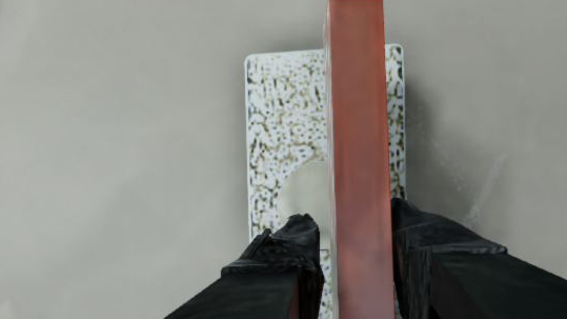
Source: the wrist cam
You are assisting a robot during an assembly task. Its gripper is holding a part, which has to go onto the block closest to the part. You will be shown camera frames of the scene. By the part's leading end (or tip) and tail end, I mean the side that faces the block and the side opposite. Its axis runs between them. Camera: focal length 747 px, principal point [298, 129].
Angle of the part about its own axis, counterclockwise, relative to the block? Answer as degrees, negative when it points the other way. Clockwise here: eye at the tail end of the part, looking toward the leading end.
1.2
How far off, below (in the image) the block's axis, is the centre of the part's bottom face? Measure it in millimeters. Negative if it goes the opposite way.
1.1
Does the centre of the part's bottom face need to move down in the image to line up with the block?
No
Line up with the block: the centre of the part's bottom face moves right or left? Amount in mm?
Left, 4.6 mm
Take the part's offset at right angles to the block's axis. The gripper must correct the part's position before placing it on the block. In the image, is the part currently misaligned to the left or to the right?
To the right
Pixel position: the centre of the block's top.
[326, 200]
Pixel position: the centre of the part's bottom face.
[352, 206]
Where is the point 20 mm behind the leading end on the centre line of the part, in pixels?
[360, 207]
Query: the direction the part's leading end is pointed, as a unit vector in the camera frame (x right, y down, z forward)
[0.00, 0.08, 1.00]
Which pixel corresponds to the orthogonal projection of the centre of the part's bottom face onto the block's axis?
[329, 200]
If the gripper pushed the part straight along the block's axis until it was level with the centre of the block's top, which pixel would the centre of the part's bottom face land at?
[346, 205]
